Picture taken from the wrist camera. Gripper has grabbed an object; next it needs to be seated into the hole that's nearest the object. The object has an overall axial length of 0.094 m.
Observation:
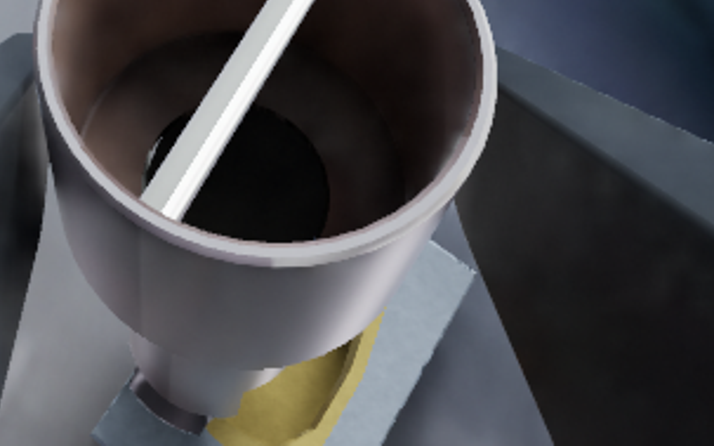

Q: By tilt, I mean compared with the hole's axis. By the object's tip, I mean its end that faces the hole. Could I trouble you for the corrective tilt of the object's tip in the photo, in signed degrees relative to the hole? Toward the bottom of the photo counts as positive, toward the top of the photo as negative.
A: -10°
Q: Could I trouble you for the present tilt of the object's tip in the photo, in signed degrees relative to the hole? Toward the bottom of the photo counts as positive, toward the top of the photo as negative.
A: +10°
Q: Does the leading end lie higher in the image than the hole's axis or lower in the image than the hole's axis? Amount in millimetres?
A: 1 mm higher
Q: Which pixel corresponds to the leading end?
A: (211, 325)
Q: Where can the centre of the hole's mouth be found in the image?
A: (288, 331)
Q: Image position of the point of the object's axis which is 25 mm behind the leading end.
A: (220, 275)
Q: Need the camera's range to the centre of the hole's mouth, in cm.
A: 18.5 cm
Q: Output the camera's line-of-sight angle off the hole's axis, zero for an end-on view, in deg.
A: 7
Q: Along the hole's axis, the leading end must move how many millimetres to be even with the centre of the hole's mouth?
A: Unclear from nearly end-on: probably 0 to 17 mm. A look from the side would settle it.
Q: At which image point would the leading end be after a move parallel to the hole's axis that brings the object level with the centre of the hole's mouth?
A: (211, 328)
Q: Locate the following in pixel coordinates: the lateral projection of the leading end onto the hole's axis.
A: (291, 328)
